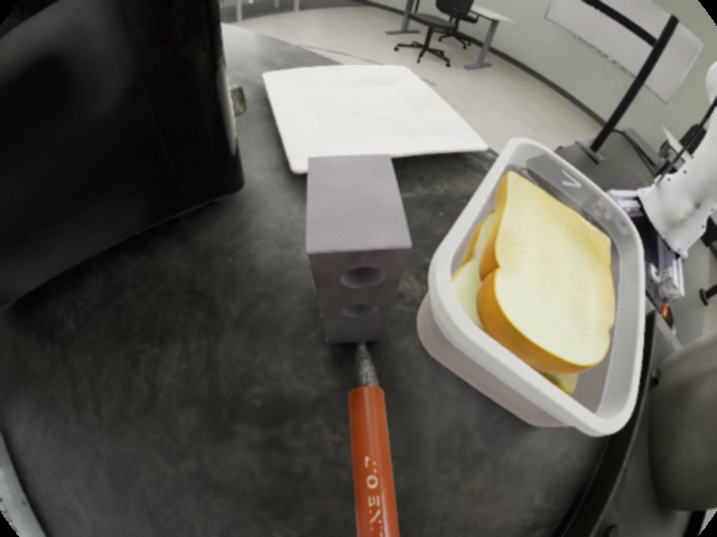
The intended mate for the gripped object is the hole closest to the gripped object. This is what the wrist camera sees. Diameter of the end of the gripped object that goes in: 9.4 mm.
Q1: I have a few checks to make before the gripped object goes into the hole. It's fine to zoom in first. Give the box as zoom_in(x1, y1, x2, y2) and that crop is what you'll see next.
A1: zoom_in(290, 260, 450, 420)
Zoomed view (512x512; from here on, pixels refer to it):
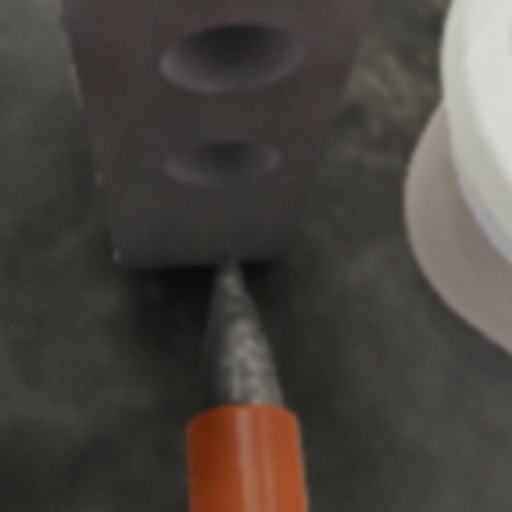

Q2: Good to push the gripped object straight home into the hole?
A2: Not yet. Tilt the gripped object's tail end 16 degrees further from the camera, pivoting on its leading end. Then guide it straight in.

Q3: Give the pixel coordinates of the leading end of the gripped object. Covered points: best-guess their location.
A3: (227, 253)

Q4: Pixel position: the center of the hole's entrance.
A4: (223, 164)

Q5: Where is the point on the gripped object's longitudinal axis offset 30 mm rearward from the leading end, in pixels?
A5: (247, 490)

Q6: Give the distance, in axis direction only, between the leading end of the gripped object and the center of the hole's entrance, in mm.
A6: 11.5 mm

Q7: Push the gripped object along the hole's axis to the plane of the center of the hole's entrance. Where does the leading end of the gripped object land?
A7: (218, 165)

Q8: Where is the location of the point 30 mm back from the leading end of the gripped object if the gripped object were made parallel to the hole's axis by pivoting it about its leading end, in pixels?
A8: (252, 502)
